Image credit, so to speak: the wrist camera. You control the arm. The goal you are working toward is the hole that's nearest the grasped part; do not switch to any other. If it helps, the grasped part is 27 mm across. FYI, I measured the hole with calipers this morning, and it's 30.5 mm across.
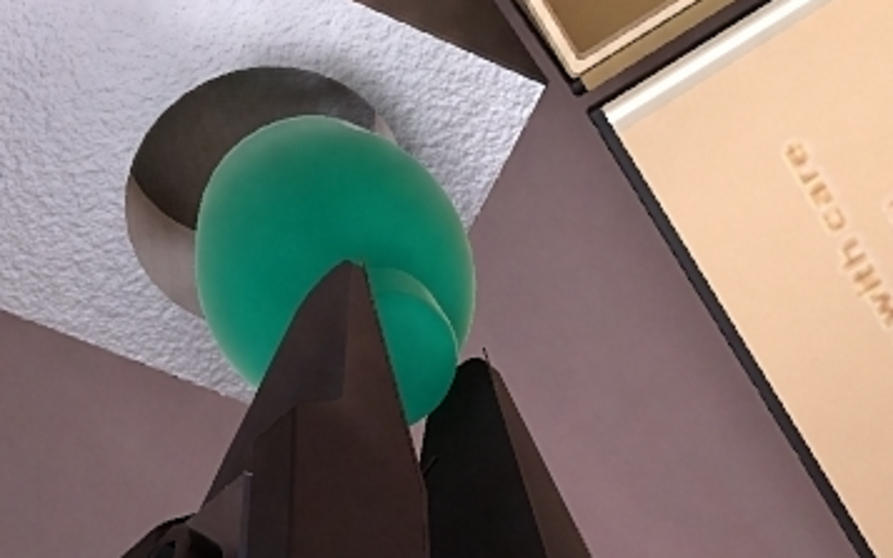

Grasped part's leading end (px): (304, 217)
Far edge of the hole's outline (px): (300, 325)
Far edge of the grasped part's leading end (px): (330, 316)
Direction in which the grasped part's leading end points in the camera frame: [-0.22, -0.17, 0.96]
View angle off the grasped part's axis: 21 deg
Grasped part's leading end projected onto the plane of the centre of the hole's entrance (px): (302, 209)
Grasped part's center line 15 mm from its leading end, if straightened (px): (321, 276)
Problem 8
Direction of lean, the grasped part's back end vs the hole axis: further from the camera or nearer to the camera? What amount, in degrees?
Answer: Nearer, 3 deg
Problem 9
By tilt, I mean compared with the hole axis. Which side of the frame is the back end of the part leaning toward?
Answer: Right
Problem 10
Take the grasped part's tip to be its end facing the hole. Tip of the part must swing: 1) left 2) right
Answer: 2
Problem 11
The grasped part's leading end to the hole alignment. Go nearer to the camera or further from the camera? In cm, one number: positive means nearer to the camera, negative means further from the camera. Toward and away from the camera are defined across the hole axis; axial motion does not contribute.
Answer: 0.20
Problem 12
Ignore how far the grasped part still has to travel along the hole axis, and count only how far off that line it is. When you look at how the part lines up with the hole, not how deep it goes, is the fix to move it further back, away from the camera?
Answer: No
